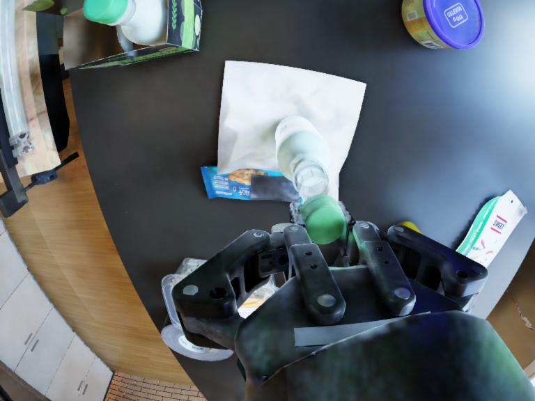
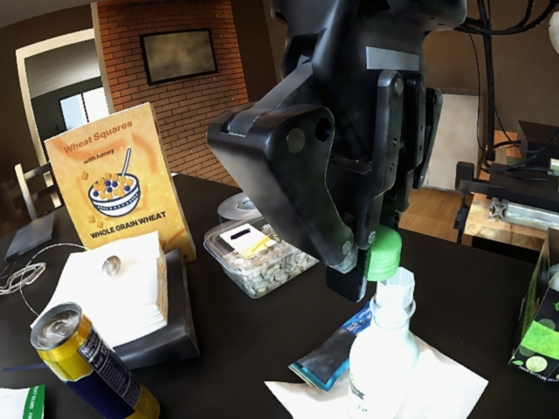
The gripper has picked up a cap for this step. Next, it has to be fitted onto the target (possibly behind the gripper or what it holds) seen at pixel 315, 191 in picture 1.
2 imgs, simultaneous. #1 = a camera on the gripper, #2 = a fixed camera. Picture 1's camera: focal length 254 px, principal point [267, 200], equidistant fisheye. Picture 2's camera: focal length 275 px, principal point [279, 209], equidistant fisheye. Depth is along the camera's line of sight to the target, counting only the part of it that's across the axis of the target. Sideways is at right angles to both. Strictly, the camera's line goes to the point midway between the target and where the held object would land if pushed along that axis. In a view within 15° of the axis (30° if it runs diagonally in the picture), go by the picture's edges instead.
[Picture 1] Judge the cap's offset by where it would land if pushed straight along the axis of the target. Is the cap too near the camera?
No
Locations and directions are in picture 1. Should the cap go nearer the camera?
Yes
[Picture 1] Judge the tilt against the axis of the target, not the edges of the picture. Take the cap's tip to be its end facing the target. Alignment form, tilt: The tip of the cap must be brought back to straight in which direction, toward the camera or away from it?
The tip must be brought back 4° toward the camera.
